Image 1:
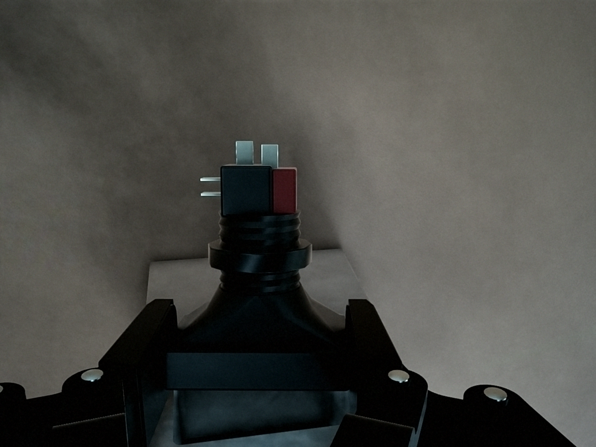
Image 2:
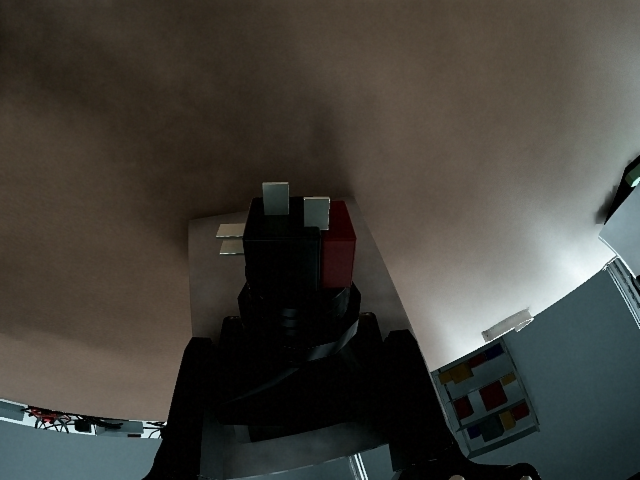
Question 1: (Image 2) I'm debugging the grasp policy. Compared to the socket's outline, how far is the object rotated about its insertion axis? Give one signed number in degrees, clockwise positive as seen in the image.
11°

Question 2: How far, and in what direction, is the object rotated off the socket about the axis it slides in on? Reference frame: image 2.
11 degrees clockwise

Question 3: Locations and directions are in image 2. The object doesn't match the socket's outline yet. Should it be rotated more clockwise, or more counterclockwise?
It should be rotated more counterclockwise.

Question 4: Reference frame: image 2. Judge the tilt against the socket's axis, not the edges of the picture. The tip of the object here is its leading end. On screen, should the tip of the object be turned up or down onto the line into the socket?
up

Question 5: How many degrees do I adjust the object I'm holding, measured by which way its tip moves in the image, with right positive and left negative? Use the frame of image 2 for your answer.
-3°
